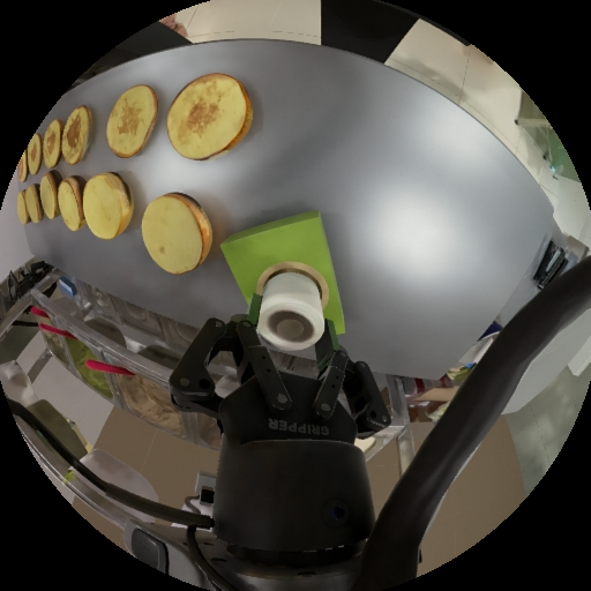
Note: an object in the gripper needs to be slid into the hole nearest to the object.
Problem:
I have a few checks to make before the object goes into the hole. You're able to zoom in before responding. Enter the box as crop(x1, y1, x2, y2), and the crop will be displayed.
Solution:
crop(220, 240, 350, 370)
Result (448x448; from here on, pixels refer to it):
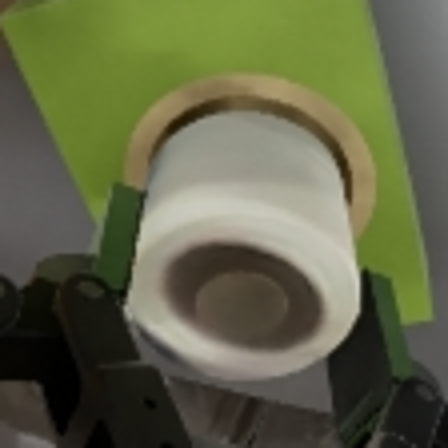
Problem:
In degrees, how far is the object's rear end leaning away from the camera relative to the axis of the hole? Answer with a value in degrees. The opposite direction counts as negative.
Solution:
-1.6
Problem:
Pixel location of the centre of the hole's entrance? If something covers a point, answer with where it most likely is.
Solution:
[248, 187]
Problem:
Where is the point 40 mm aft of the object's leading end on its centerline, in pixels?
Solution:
[242, 287]
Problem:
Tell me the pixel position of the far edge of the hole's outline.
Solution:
[232, 263]
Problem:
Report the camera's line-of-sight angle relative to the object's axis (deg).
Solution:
35.0°
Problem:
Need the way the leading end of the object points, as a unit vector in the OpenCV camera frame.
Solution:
[-0.01, -0.57, 0.82]
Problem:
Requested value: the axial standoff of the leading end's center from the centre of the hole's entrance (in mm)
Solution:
6.2 mm
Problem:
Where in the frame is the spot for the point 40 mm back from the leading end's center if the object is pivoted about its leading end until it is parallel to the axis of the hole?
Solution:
[224, 288]
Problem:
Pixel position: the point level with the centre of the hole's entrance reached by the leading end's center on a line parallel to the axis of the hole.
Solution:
[246, 184]
